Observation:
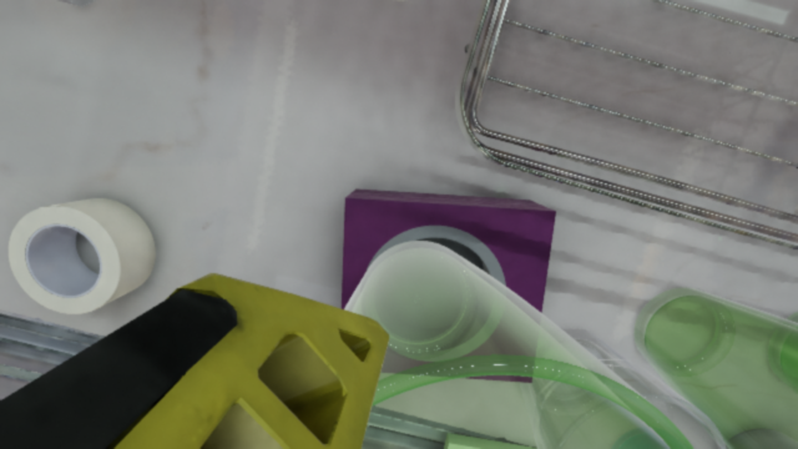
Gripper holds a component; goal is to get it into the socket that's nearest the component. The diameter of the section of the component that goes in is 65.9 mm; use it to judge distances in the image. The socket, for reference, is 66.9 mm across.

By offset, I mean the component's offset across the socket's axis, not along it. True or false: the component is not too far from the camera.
True
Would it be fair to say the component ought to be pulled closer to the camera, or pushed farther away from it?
pushed
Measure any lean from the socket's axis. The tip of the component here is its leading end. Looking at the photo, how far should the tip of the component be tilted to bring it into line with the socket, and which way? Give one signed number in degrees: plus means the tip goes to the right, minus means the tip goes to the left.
3°
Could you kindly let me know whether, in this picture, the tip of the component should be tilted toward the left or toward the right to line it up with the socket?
The tip should be tilted toward the right.
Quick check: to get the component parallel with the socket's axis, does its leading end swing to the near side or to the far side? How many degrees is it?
1° to the near side
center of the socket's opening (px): (433, 295)
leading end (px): (418, 296)
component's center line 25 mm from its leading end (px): (422, 315)
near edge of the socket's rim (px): (426, 238)
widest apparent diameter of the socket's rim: 120 px
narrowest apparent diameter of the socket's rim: 112 px
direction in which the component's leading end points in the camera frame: [-0.03, -0.17, 0.98]
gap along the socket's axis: 14.8 mm
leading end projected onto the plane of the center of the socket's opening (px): (417, 286)
